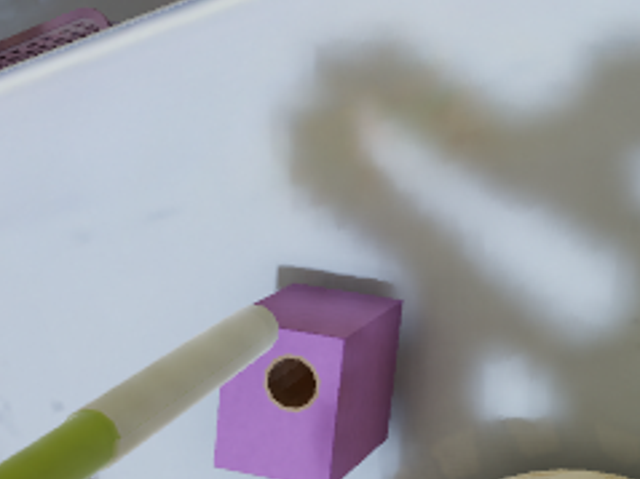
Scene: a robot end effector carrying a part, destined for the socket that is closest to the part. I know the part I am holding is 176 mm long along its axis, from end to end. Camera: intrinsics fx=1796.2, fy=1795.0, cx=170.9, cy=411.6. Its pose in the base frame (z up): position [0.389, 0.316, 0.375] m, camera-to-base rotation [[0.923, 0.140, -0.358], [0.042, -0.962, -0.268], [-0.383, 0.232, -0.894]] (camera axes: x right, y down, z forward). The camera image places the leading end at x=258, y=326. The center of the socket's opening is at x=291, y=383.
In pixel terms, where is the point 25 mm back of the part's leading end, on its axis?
x=200, y=365

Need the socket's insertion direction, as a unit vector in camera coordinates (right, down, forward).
[0.38, -0.23, 0.89]

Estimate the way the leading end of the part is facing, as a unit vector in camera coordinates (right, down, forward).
[0.36, -0.26, 0.90]

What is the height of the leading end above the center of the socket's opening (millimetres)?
47

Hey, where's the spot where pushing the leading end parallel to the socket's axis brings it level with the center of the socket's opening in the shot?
x=350, y=274

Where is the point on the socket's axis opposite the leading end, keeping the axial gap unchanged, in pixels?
x=193, y=449

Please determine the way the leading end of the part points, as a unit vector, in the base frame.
[-0.03, 0.02, -1.00]

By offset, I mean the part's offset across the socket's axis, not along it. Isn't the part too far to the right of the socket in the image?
Yes

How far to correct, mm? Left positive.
10 mm

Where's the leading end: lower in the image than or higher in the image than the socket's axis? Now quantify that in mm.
20 mm higher

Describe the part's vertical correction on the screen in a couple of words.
Move it down

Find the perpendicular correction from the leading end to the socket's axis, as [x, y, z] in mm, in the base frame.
[-9.4, -20.5, 0.0]

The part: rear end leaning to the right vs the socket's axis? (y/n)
Yes

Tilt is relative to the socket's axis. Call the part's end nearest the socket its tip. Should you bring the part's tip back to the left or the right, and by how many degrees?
The right, 2°
